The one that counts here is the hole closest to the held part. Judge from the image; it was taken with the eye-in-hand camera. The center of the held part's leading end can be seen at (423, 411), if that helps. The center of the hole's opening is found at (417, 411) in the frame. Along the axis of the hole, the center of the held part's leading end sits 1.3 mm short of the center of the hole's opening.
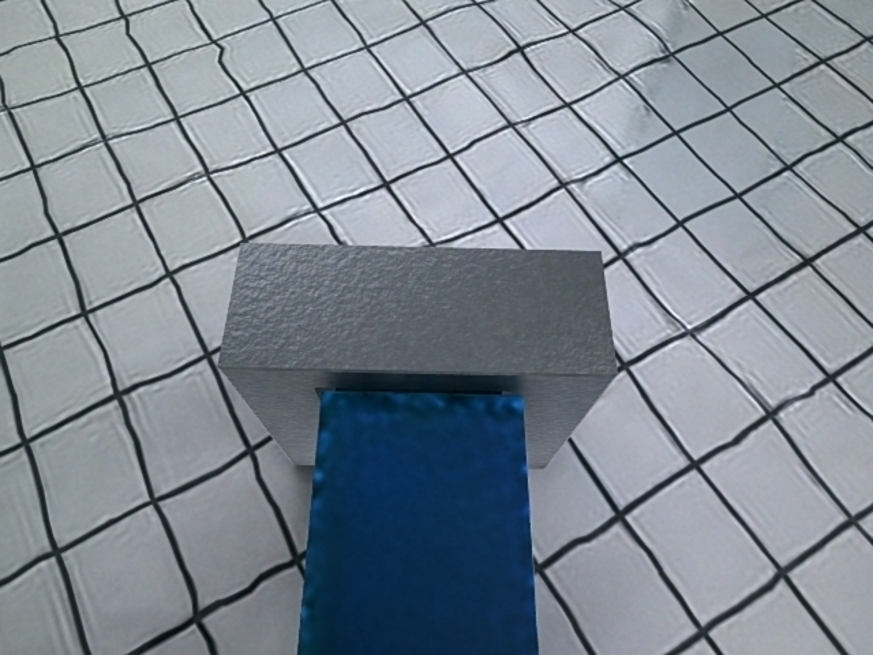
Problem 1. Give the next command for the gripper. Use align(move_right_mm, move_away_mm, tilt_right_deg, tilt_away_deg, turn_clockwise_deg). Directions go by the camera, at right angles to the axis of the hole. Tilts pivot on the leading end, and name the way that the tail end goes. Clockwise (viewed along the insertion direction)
align(-1.8, 4.1, -1, -1, -1)
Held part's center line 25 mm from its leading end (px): (422, 499)
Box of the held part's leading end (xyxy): [321, 388, 527, 429]
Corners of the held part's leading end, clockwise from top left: (321, 388), (527, 391), (507, 429), (335, 427)
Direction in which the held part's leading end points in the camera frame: [0.00, -0.90, 0.44]
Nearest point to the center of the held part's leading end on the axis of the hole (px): (417, 415)
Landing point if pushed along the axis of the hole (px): (423, 406)
